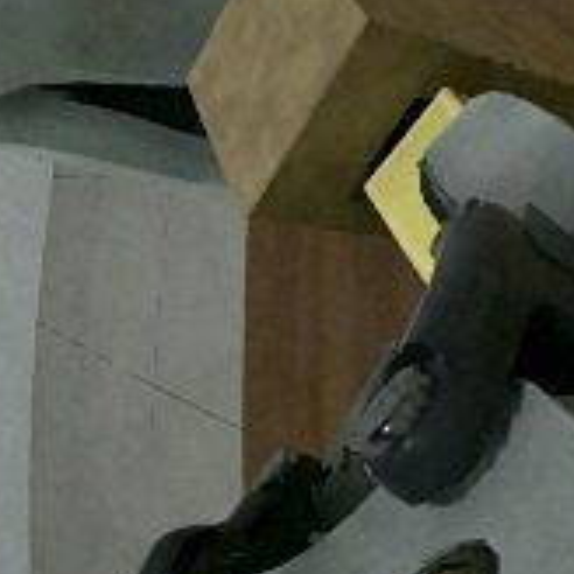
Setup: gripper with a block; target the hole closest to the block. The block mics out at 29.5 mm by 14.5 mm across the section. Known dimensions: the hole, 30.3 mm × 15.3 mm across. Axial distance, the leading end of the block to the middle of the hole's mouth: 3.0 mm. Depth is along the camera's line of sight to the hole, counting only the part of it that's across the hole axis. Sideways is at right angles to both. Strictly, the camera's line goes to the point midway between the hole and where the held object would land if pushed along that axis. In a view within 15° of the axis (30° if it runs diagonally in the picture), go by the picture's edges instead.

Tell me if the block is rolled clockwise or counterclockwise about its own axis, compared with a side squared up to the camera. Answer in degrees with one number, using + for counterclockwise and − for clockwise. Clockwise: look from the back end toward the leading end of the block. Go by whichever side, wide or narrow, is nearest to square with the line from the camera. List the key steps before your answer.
Across its leading end, its midline runs from (384, 194) to (465, 95)
Square to the camera, that would run from (369, 185) to (477, 106)
So it's rolled about 21° counterclockwise
So: +21
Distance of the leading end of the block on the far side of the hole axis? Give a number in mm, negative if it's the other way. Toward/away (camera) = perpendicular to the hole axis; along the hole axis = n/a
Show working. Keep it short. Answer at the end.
Leading end at (423, 146), hole at (405, 155)
Gap along the axis ≈ 3.0 mm
Pushed straight in, it lands at (417, 137)
Its miss has a component of 7.1 px towards the camera
Scale that way ≈ 2.85 px/mm
Offset = 7.1 / 2.85 = 2.5 mm
So: -2.5
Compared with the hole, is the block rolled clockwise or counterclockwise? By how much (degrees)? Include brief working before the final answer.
Across its leading end, its midline runs from (384, 194) to (465, 95)
Matched to the hole, that would run from (390, 196) to (458, 92)
So it's rolled about 8° clockwise
So: Clockwise, 8°
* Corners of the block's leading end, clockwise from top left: (443, 84), (485, 105), (406, 201), (361, 186)
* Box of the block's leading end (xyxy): [361, 84, 485, 201]
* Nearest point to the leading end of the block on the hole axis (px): (411, 163)
